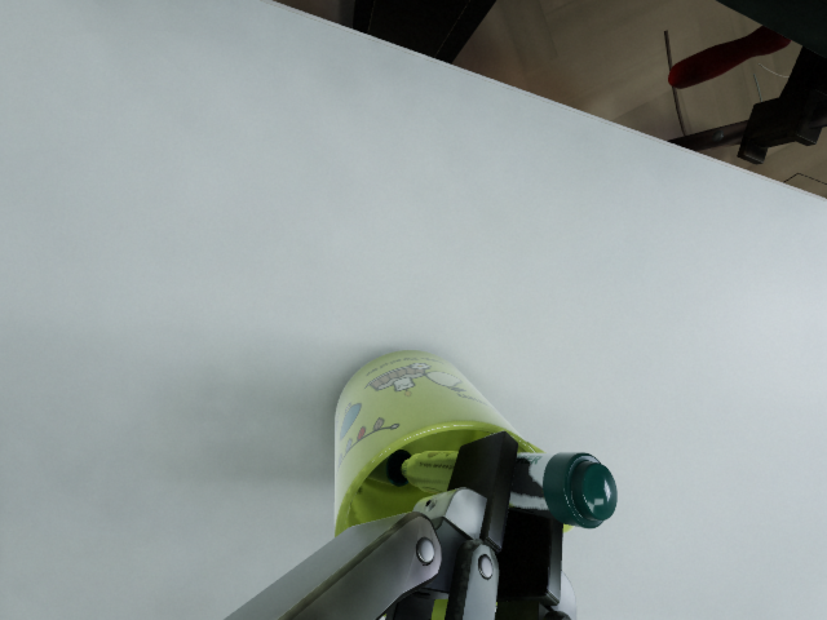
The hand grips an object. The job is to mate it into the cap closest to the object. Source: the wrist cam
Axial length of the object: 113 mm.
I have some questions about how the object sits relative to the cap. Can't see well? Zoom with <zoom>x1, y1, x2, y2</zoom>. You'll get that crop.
<zoom>330, 410, 460, 540</zoom>
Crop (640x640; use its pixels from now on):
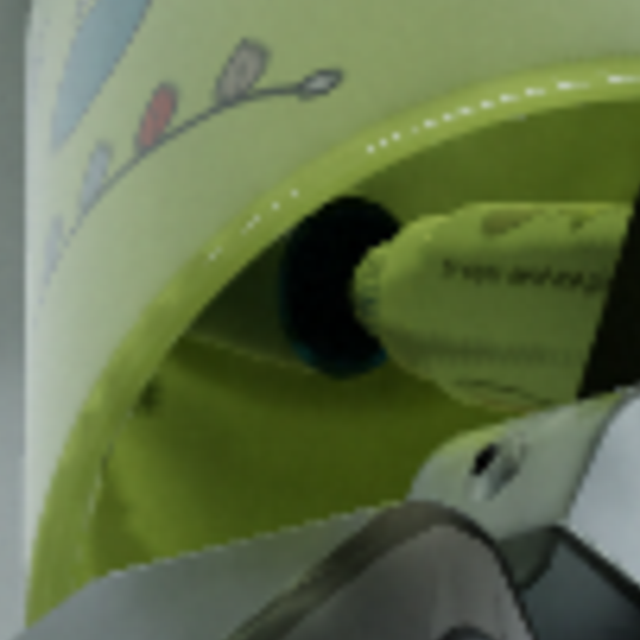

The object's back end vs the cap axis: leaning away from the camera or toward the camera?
toward

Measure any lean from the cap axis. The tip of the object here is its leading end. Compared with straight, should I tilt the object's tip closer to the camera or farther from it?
Closer to the camera.

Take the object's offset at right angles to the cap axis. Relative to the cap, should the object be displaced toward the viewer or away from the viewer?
Away from the viewer

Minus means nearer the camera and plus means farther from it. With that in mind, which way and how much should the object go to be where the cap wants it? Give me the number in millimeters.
+2.8 mm
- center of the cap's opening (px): [349, 286]
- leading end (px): [356, 287]
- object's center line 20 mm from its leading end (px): [459, 299]
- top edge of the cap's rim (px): [357, 208]
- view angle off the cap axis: 34 degrees
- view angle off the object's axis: 29 degrees
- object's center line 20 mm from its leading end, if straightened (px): [475, 300]
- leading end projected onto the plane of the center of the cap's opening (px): [326, 284]
